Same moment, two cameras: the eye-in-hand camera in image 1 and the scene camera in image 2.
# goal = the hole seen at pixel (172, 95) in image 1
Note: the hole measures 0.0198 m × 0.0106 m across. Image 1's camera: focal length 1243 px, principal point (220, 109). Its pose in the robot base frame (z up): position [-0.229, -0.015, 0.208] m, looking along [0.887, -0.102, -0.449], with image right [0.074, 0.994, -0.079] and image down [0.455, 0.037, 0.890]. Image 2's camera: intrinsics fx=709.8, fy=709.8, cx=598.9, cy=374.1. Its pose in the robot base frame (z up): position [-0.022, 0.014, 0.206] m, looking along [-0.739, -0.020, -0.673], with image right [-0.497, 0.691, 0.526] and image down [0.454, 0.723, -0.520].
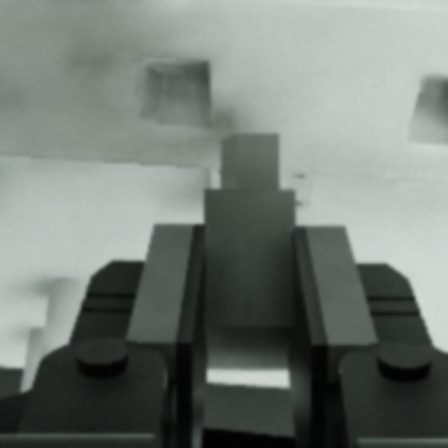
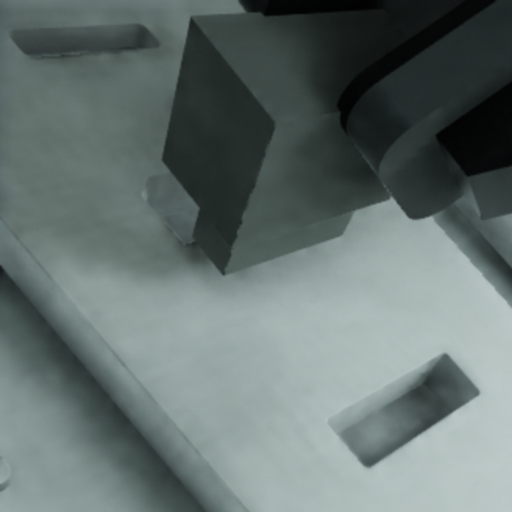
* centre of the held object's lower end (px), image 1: (249, 159)
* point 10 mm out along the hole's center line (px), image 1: (165, 161)
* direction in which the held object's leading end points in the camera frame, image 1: [0.02, -0.90, 0.44]
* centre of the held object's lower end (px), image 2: (267, 229)
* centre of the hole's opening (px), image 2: (230, 193)
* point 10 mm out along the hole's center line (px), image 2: (245, 137)
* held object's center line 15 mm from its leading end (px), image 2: (301, 143)
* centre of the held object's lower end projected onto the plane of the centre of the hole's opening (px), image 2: (255, 265)
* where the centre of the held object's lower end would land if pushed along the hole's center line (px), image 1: (253, 113)

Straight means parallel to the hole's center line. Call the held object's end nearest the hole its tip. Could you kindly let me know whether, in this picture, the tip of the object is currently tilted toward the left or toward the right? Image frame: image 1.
The tip is tilted toward the left.

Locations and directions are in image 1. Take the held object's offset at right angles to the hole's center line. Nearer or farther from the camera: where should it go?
nearer

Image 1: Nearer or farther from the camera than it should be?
farther

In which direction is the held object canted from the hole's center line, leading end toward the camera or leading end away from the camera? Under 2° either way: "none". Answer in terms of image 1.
none

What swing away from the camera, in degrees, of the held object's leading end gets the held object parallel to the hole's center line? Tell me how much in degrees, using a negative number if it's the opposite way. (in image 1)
0.5

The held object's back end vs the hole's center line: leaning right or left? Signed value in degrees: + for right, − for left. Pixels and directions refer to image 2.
2.0

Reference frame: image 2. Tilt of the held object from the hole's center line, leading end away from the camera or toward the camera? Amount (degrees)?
3.0° away

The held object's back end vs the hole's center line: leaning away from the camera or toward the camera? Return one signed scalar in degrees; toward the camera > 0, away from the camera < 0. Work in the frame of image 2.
3.0
